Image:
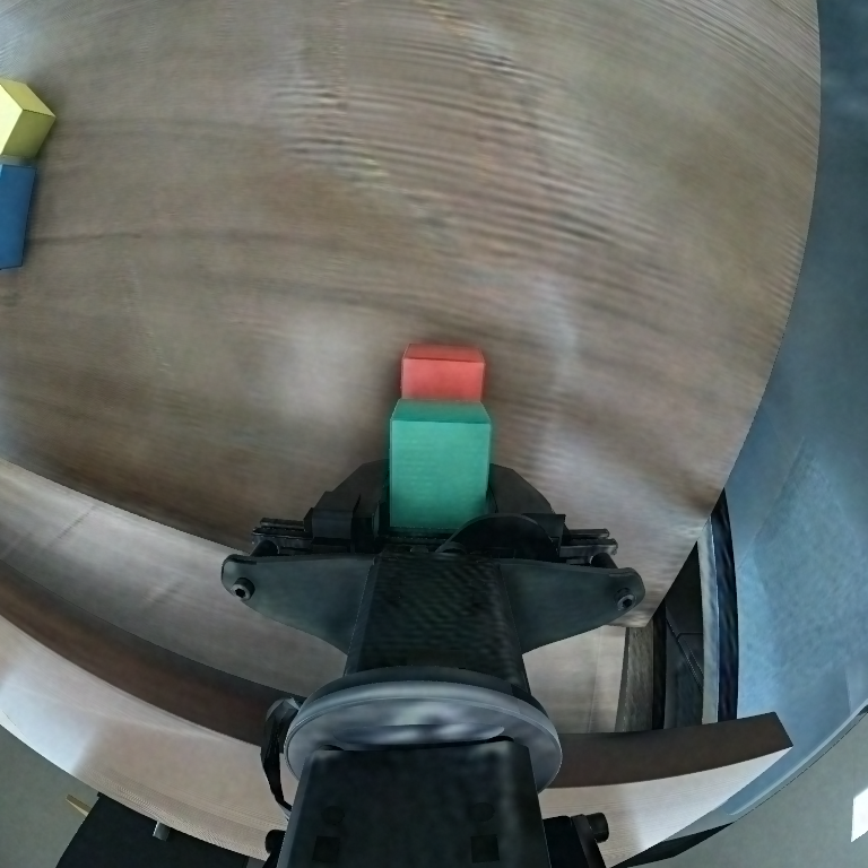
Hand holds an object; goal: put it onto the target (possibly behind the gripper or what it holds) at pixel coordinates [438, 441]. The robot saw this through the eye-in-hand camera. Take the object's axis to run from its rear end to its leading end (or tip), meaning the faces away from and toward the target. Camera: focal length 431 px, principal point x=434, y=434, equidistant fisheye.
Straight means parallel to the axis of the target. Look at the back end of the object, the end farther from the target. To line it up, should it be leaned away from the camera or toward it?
Away
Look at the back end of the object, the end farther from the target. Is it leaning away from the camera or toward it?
Toward it
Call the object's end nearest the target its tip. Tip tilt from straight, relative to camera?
5° away from the camera.
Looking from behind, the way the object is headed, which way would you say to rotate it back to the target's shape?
Clockwise.
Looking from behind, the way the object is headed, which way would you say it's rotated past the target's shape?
Counterclockwise.
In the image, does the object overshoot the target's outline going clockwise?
No.
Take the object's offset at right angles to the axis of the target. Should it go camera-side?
Yes.
